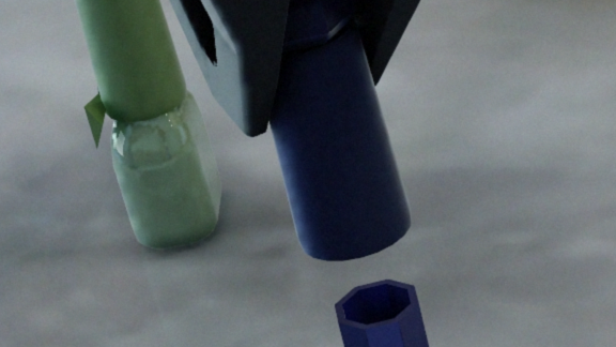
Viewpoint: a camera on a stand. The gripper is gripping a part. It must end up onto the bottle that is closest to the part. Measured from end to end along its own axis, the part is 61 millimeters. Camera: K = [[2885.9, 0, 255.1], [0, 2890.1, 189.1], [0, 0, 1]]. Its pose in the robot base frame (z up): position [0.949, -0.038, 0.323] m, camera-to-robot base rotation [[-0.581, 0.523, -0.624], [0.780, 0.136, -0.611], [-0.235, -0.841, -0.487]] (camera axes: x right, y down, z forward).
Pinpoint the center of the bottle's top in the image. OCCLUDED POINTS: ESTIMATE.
(376, 303)
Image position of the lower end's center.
(356, 231)
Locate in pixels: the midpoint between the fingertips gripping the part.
(295, 94)
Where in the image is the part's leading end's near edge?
(363, 257)
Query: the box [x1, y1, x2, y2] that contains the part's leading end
[300, 201, 412, 261]
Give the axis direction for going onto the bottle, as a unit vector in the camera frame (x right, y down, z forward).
[0.23, 0.84, 0.49]
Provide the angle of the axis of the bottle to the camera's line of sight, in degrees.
58.1 degrees
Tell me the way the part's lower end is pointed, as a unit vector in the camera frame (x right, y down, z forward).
[0.25, 0.86, 0.44]
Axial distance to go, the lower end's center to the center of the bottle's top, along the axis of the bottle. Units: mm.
15 mm
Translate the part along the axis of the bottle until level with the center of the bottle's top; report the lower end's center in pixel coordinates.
(374, 302)
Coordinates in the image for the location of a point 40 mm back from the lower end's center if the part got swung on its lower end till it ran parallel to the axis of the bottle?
(305, 36)
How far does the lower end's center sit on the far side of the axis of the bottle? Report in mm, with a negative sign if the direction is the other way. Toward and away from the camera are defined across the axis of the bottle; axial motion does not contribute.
0
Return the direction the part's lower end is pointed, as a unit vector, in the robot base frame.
[0.03, 0.04, -1.00]
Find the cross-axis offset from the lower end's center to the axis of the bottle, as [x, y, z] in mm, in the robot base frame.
[0.2, 0.5, 0.0]
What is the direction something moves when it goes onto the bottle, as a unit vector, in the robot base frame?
[0.00, 0.00, -1.00]
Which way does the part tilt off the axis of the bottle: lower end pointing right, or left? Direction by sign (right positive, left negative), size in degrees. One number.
0.3
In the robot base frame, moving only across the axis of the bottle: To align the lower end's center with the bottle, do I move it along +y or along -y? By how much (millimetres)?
0 mm
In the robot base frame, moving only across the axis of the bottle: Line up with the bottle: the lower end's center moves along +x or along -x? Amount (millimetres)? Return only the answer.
0 mm
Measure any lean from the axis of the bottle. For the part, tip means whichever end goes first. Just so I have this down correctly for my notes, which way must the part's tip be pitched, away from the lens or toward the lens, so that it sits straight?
Away
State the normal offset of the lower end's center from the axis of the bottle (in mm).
1 mm
